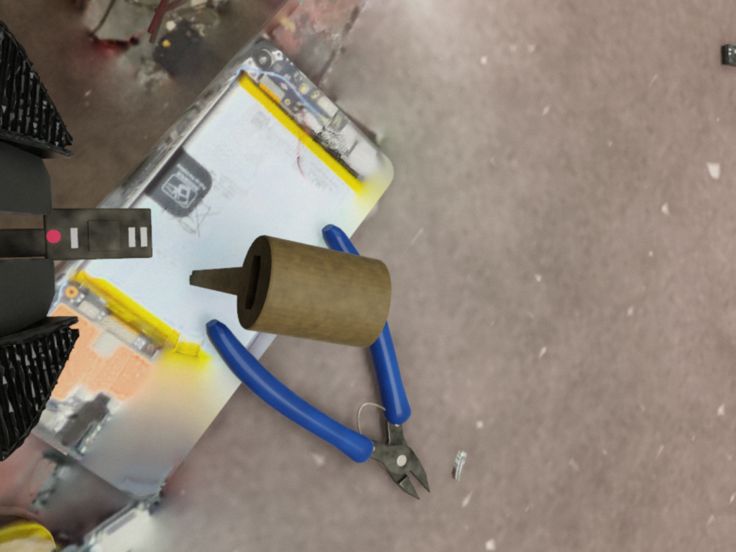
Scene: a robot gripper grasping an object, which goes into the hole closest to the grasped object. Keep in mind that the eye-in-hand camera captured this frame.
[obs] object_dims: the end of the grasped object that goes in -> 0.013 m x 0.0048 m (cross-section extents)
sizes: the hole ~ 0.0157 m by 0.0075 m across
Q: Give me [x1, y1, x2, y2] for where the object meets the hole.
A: [0, 100, 420, 520]
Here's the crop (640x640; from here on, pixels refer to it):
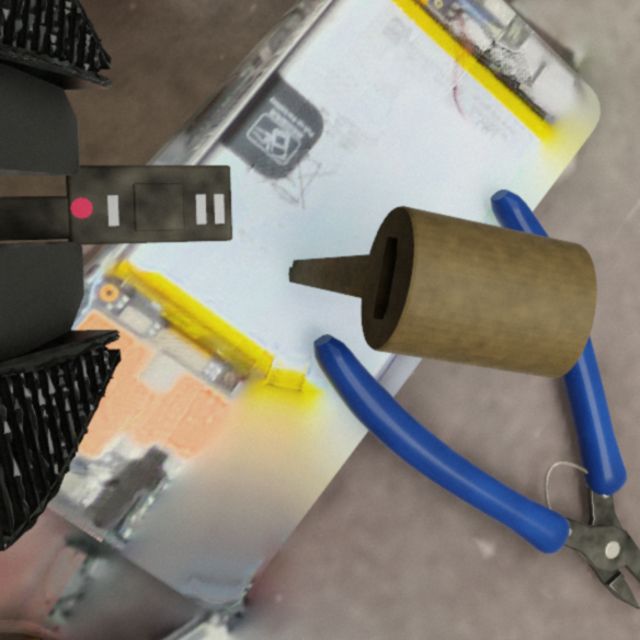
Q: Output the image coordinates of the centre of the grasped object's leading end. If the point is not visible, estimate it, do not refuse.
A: (230, 203)
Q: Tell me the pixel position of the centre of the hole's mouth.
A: (386, 277)
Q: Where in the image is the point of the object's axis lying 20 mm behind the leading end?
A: (106, 204)
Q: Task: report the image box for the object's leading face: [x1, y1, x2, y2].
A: [226, 165, 233, 240]
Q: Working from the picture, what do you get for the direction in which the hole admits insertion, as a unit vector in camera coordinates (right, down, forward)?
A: [0.88, 0.18, 0.45]
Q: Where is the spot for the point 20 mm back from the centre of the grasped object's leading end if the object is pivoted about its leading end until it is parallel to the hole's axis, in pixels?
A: (108, 178)
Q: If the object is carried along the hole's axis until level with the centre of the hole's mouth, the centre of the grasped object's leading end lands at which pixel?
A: (398, 237)
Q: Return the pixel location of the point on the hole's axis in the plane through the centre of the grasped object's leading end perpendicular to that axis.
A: (218, 246)
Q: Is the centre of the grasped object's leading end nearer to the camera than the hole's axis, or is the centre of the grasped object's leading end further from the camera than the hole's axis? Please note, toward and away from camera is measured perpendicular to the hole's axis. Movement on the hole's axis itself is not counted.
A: Nearer
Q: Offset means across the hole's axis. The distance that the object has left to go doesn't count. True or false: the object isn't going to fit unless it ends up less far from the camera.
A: False
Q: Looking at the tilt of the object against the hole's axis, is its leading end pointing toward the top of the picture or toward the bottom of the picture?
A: Up
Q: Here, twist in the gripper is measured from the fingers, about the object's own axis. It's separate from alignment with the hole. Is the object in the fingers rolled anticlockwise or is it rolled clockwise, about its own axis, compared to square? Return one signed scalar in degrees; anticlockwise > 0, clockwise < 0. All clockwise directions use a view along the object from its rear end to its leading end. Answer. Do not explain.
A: 0
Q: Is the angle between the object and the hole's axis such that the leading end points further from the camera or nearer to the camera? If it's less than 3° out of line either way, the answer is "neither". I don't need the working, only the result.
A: neither
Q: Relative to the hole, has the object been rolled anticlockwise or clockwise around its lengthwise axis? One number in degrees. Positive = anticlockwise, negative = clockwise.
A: -2
